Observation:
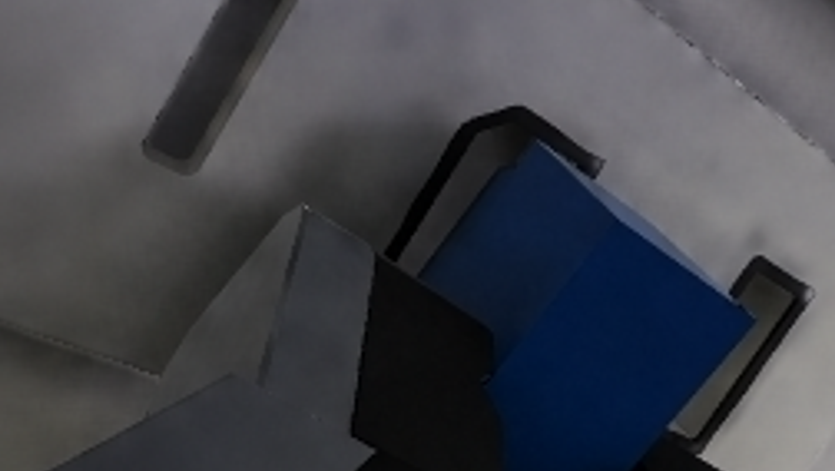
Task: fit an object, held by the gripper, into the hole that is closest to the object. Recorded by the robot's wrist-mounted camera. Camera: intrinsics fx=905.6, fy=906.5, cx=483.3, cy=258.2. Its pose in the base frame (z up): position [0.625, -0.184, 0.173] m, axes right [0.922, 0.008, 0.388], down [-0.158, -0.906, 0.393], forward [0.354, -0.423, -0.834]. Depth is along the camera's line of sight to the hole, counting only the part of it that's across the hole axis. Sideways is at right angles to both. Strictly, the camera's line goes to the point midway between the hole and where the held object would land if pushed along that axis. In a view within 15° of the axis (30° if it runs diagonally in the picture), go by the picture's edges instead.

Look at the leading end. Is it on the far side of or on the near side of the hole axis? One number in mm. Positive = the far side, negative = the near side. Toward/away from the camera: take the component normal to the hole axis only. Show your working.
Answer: Leading end at (490, 248), hole at (482, 230)
Gap along the axis ≈ 4.6 mm
Pushed straight in, it lands at (470, 229)
Its miss has a component of 9.7 px to the near side
Scale that way ≈ 9.21 px/mm
Offset = 9.7 / 9.21 = 1.1 mm
So: -1.1

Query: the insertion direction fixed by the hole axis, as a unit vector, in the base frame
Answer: [0.00, 0.00, -1.00]

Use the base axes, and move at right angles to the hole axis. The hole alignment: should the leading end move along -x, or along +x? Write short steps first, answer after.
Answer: Move toward the bottom of the picture ≈ -0.7 mm, along [-0.75, -0.67, 0.00]
Move to the far side ≈ 1.1 mm, along [0.67, -0.75, 0.00]
x: -0.7 × -0.75 + 1.1 × 0.67 = 1.3 mm
So: +x

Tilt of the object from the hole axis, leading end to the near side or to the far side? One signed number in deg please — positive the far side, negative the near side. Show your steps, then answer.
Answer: If it were straight, the object would be seen about 33° from end-on
It's seen about 24° from end-on
Its rear end leans 33 - 24 = 9° to the near side, so its leading end points to the far side
So: 9

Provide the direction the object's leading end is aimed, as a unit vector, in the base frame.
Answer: [0.19, -0.05, -0.98]
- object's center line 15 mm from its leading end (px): (532, 322)
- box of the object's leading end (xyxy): [413, 162, 574, 341]
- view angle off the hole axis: 32°
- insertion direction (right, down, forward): [-0.39, -0.39, 0.83]
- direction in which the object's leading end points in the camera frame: [-0.20, -0.37, 0.91]
